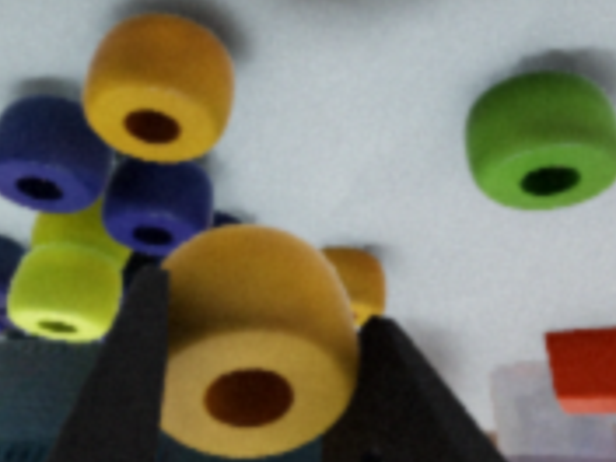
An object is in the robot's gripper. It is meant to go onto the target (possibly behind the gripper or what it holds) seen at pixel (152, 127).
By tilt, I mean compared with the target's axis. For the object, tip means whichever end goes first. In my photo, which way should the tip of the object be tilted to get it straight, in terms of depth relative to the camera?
Toward the camera
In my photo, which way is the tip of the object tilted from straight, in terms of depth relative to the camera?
Away from the camera
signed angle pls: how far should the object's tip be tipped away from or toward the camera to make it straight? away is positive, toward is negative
-26°
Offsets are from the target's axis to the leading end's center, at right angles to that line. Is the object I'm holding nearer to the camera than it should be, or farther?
It's nearer than it should be.
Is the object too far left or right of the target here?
right
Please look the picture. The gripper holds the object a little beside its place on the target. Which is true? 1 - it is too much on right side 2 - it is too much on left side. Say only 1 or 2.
1
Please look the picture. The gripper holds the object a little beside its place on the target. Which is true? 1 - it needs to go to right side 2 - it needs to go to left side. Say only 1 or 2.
2
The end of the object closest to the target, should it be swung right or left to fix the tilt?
It should be swung right.
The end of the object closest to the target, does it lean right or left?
It leans left.
